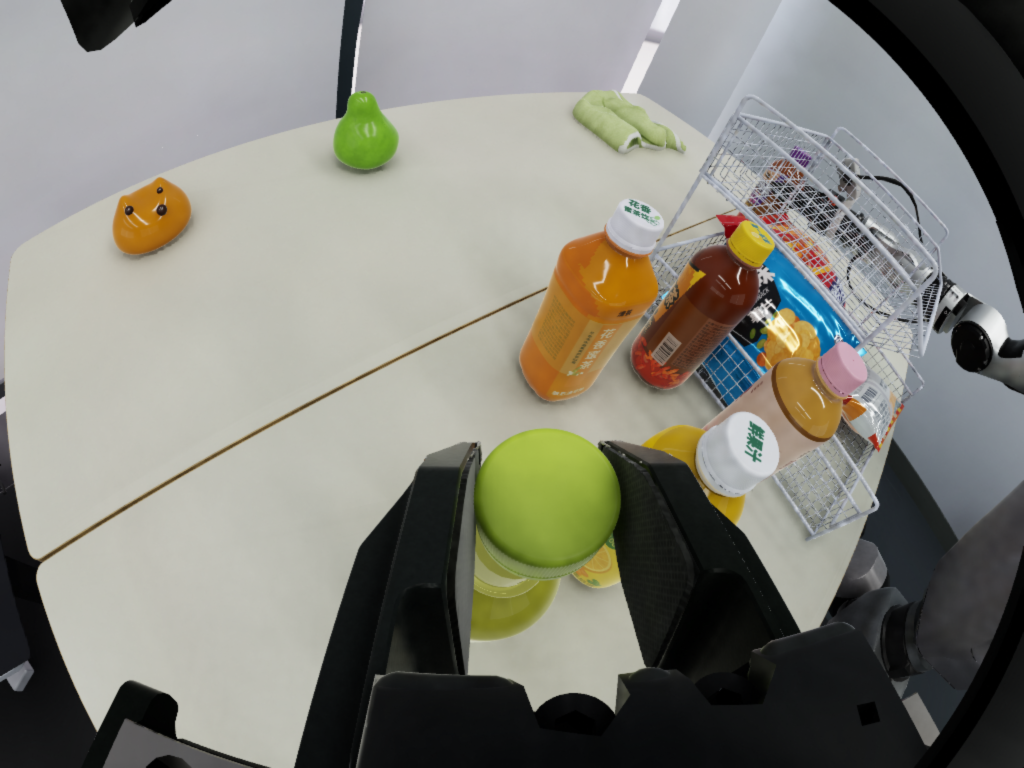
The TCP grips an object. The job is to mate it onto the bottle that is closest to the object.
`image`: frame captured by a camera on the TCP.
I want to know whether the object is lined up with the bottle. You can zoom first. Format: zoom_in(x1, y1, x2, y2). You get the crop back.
zoom_in(420, 460, 670, 710)
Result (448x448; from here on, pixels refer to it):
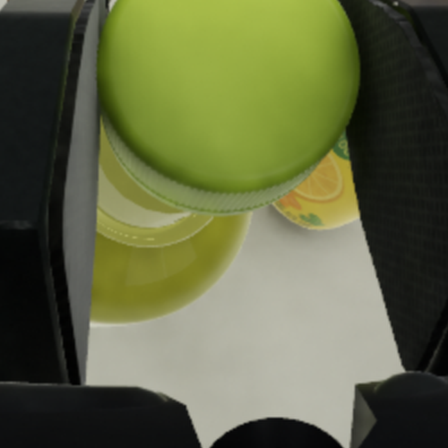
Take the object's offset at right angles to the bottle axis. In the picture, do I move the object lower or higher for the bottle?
Move it higher in the picture.
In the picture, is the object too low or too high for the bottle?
It's too low in the picture.
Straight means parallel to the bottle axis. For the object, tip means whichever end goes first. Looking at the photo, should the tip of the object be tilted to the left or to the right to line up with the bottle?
To the left.
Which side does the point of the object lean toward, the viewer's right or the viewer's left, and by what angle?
The viewer's right, 13°
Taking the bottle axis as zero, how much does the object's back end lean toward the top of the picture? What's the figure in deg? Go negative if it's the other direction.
-1
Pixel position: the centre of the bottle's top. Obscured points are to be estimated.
(170, 139)
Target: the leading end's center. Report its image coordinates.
(218, 102)
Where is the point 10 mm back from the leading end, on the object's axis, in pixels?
(224, 80)
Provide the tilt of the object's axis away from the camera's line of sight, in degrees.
16
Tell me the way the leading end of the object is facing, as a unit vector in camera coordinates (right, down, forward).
[-0.02, 0.53, 0.85]
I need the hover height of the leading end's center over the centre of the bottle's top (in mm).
27
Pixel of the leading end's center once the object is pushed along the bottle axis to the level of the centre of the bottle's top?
(166, 148)
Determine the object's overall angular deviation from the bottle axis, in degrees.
13
